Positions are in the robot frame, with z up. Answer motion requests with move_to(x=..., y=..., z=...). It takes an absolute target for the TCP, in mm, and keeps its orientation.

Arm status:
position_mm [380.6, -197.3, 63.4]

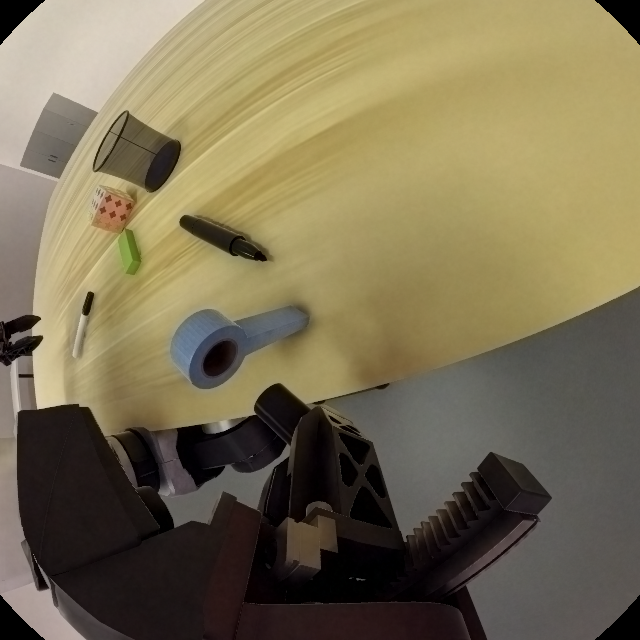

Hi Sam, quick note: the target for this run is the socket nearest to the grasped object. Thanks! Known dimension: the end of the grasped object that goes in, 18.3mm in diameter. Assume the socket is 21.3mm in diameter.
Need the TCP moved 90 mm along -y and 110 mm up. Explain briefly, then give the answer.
Now at [380.6, -197.3, 63.4]
Move by [0.0, -90.0, 110.0]
x: 380.6 + 0.0 = 380.6
y: -197.3 - 90.0 = -287.3
z: 63.4 + 110.0 = 173.4
Final answer: move_to(x=380.6, y=-287.3, z=173.4)
